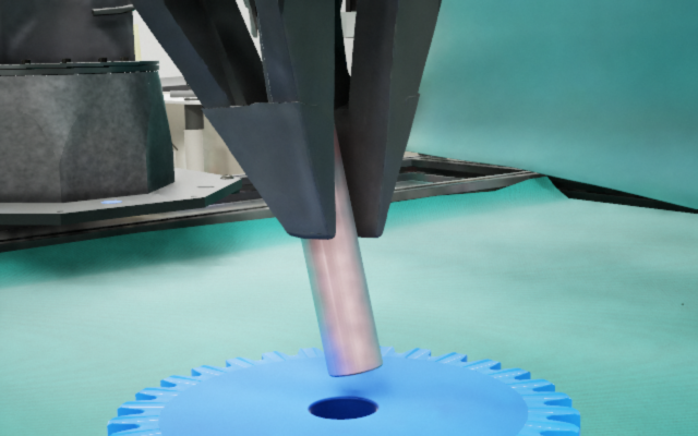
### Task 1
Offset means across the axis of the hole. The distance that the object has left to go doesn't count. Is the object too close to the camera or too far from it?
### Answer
Too far
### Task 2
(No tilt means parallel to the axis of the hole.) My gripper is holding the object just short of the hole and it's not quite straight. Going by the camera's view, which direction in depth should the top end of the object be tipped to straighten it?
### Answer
Toward the camera
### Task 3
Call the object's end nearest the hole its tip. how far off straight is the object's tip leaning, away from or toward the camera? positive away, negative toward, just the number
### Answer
-8°
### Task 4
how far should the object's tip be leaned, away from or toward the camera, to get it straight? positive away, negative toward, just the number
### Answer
+8°
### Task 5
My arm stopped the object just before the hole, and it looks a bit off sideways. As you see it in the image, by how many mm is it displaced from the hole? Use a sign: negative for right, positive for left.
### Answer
-2.9 mm
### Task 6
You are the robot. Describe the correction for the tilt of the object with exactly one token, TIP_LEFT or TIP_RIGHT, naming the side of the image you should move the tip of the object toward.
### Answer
TIP_LEFT
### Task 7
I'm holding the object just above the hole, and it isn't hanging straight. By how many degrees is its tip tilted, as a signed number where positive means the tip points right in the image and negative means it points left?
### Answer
10°
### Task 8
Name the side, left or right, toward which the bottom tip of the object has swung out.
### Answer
right
